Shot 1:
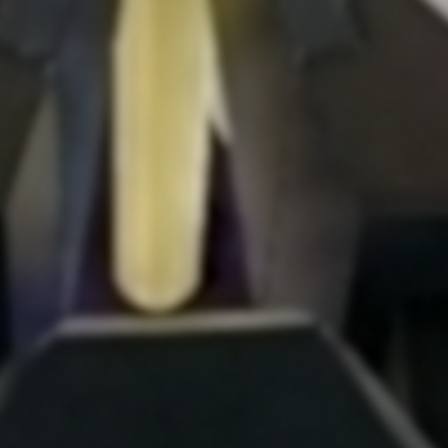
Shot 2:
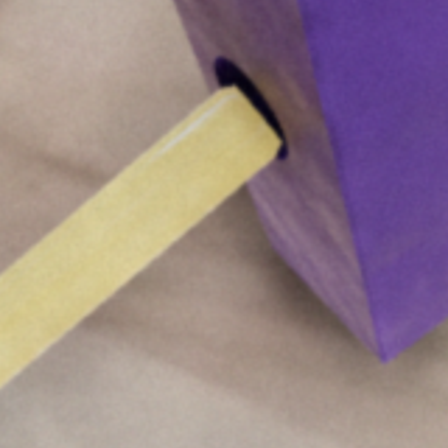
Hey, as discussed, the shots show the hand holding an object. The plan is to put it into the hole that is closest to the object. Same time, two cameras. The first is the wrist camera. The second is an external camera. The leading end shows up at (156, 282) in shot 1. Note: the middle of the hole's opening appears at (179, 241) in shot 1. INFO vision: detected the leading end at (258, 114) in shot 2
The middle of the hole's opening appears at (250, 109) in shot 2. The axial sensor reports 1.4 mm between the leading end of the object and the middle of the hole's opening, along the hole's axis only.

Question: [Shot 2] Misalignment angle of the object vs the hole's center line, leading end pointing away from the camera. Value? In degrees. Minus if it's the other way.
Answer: -14
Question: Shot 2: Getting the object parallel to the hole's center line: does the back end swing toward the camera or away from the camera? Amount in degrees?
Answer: 14 deg toward
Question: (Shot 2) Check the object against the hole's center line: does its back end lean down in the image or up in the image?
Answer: Down
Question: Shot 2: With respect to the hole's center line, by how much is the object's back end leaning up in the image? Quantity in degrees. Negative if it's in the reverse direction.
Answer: -5
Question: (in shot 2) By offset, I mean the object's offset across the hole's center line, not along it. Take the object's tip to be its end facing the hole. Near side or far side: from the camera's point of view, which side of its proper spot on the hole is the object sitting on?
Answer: Near side
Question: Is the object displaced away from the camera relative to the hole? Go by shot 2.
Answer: No
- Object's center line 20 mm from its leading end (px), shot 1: (160, 175)
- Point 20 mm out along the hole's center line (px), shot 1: (188, 172)
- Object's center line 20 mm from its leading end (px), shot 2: (114, 235)
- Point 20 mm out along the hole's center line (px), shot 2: (104, 210)
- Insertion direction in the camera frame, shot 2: [0.81, -0.57, 0.08]
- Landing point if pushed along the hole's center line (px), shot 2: (268, 106)
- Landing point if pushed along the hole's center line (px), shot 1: (156, 286)
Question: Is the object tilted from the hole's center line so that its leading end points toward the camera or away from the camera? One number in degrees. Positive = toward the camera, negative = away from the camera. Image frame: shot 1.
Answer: 15
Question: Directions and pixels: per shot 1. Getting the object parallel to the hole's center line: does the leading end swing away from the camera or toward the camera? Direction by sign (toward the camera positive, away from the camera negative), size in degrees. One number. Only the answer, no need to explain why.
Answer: -15
